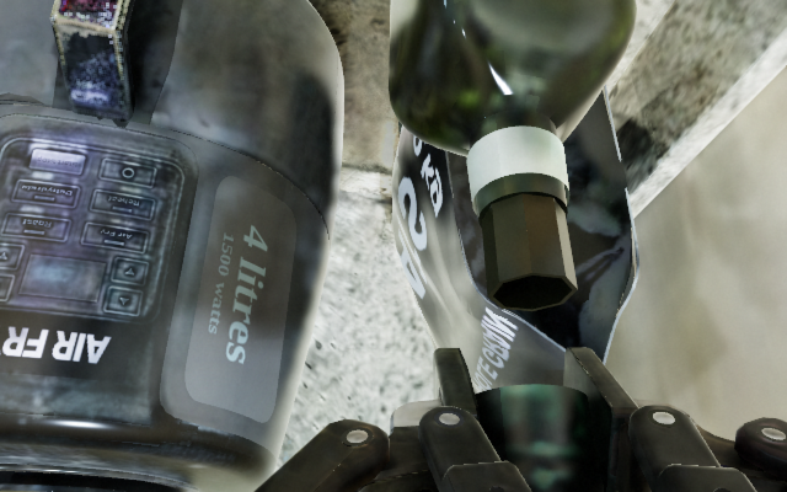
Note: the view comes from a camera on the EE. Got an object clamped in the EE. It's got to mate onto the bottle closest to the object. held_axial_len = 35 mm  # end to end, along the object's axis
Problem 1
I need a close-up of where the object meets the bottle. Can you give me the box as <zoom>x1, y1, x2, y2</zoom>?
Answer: <zoom>350, 62, 780, 492</zoom>
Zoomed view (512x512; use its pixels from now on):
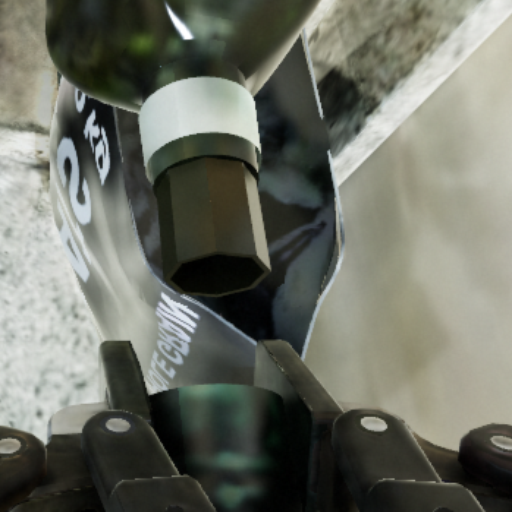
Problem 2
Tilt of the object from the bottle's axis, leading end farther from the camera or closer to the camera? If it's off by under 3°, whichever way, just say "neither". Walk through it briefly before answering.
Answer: If it were straight, the object would be seen about 74° from end-on
It's seen about 74° from end-on
Its back end leans 74 - 74 = 0°
So: neither
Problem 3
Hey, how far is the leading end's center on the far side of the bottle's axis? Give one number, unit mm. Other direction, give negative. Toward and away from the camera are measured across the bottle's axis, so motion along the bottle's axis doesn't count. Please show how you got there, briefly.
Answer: Leading end at (207, 406), bottle at (216, 275)
Gap along the axis ≈ 34.5 mm
Pushed straight on, it lands at (191, 260)
Its miss has a component of 17.6 px closer to the camera
Scale that way ≈ 1.86 px/mm
Offset = 17.6 / 1.86 = 9.5 mm
So: -9.5
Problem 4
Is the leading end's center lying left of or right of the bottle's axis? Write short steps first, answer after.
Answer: Leading end at (207, 406), bottle at (216, 275)
Gap along the axis ≈ 34.5 mm
Pushed straight on, it lands at (191, 260)
Its miss has a component of 23.1 px left
Scale that way ≈ 4.29 px/mm
Offset = 23.1 / 4.29 = 5.4 mm
So: Left
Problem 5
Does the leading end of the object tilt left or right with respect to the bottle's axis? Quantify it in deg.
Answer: Left, 1°
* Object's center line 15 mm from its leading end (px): (215, 482)
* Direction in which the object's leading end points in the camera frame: [0.00, -0.86, 0.52]
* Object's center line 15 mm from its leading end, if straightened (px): (215, 482)
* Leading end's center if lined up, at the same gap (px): (234, 417)
